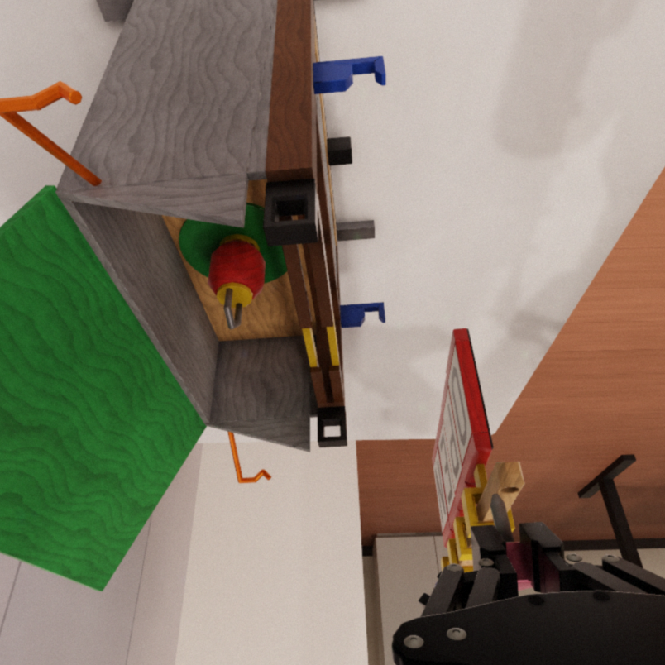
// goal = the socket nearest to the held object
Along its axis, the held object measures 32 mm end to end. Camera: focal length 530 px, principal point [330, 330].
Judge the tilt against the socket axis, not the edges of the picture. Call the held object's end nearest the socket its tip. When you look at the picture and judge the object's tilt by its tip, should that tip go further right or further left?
The tip should go further right.
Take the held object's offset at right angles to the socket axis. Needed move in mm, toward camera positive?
-5 mm
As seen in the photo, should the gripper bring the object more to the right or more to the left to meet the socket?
It should bring it more to the right.
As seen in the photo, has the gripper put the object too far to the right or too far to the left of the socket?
It has put it too far to the left.
